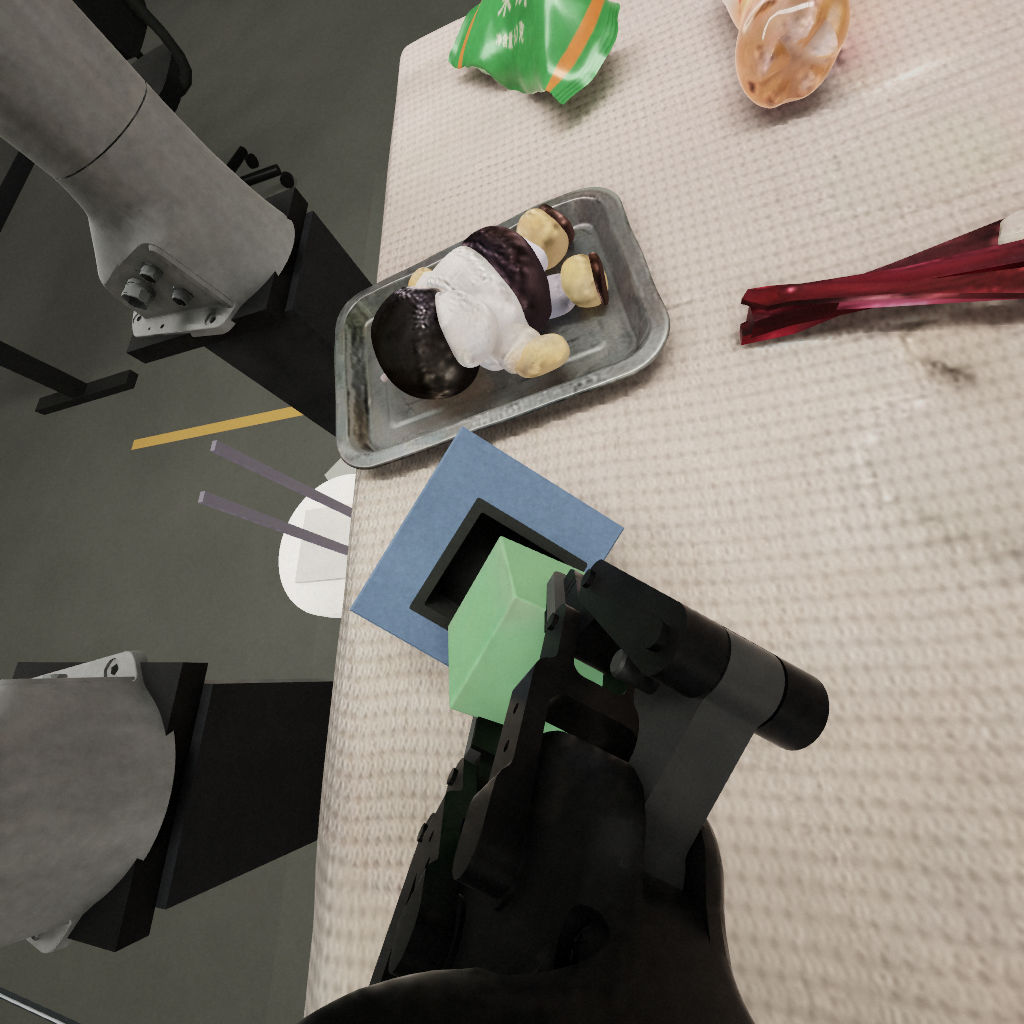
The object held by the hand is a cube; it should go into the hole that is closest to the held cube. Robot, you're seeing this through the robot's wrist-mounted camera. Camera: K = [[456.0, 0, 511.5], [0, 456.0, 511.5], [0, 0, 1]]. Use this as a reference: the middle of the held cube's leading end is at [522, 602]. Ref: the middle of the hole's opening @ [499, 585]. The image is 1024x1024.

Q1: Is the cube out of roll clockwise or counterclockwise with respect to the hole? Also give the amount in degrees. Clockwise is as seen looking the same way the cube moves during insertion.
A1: Counterclockwise, 5°

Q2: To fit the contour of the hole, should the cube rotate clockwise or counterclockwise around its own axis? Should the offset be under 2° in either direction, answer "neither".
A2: Clockwise

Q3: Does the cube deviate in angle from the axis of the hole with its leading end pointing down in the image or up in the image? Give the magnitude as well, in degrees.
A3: Up, 17°

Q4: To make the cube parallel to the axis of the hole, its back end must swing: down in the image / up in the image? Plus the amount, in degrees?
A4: Up, 17°

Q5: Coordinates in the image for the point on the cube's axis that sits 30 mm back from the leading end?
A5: [533, 644]

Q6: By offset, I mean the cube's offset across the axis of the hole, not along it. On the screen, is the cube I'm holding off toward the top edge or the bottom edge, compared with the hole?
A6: bottom

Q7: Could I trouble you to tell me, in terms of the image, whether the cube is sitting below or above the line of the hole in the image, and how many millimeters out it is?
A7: Below, 4.8 mm

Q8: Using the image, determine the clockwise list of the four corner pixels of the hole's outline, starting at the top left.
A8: [481, 511], [574, 567], [517, 658], [423, 604]

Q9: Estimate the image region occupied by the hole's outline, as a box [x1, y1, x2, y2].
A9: [423, 511, 574, 658]

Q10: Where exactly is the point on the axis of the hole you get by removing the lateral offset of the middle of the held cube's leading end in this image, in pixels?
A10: [500, 592]

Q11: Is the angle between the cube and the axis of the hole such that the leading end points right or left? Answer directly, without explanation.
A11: Left

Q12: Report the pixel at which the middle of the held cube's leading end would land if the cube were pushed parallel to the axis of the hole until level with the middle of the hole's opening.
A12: [520, 595]

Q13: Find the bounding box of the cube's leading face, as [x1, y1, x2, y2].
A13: [447, 533, 598, 662]

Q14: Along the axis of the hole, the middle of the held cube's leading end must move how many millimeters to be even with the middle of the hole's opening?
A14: Unclear when looking along the axis: roughly 7 to 30 mm. A side view would help.

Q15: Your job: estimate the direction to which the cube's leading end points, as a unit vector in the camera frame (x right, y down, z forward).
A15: [-0.12, -0.36, 0.93]
